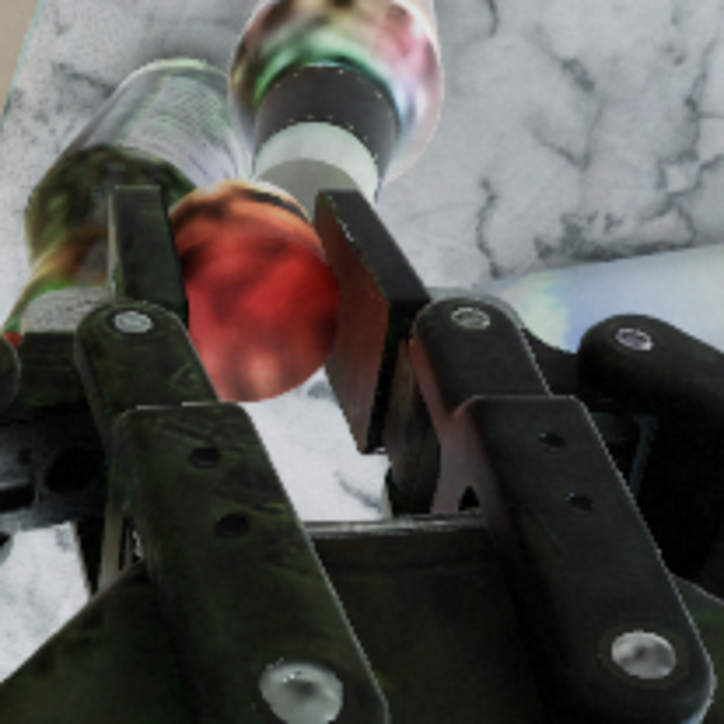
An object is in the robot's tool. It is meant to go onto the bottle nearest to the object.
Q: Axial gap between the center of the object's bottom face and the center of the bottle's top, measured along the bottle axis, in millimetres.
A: 21.9 mm
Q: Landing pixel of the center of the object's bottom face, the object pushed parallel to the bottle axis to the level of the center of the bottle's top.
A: (252, 203)
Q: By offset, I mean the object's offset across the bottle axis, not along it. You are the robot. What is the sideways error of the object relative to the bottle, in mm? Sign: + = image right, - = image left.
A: -9.2 mm
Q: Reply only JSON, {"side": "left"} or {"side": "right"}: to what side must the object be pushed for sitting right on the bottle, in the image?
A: {"side": "right"}
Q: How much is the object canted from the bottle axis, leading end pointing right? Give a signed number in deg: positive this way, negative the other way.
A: -17
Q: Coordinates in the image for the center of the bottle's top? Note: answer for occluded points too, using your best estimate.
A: (306, 221)
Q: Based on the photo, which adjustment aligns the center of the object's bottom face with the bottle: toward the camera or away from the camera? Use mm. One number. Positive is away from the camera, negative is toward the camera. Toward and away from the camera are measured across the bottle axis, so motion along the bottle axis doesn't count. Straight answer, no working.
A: 0.3
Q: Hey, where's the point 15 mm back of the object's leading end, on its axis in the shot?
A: (249, 305)
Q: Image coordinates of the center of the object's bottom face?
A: (232, 258)
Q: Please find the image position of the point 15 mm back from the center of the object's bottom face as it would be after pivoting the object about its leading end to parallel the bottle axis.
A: (216, 303)
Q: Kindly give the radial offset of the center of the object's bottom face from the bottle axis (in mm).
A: 9.2 mm
